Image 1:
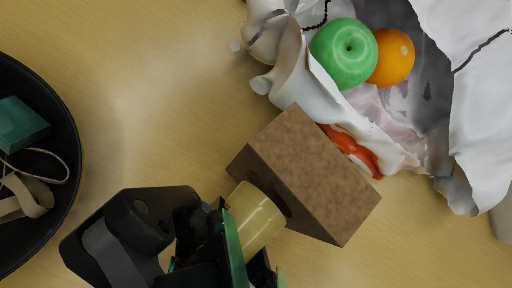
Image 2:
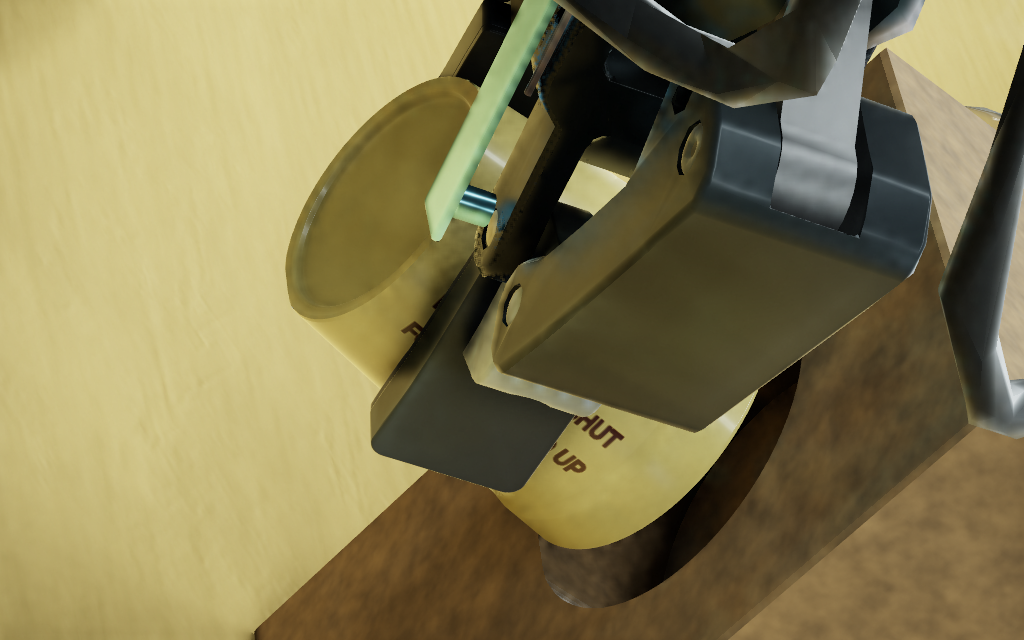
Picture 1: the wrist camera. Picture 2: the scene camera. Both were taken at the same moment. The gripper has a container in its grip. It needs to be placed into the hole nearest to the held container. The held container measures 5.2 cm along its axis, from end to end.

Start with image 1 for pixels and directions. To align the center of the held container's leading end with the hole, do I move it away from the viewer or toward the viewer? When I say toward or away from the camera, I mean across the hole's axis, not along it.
away
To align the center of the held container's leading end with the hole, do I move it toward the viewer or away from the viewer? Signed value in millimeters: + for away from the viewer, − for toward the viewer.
4
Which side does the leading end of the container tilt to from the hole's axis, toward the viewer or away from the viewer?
away
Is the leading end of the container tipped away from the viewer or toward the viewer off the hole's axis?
away
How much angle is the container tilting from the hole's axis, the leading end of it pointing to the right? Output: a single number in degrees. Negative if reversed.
-2
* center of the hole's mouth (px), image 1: (267, 193)
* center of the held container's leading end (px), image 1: (263, 202)
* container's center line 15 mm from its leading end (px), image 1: (249, 217)
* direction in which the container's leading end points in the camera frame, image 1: [0.68, -0.64, 0.35]
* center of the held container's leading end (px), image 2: (647, 401)
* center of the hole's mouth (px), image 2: (666, 439)
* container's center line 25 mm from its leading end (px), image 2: (519, 308)
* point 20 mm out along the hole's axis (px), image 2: (560, 369)
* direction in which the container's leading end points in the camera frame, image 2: [0.70, 0.51, 0.51]
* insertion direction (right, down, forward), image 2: [0.74, 0.49, 0.47]
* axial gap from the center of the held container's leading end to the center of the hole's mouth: 8 mm
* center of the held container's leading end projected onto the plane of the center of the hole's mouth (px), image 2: (689, 429)
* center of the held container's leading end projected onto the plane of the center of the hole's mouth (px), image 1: (270, 195)
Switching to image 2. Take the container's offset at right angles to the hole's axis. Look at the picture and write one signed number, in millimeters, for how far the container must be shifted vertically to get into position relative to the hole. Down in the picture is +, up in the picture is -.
+3 mm
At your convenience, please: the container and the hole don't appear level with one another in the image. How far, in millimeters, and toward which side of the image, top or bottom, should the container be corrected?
Toward the bottom, 3 mm
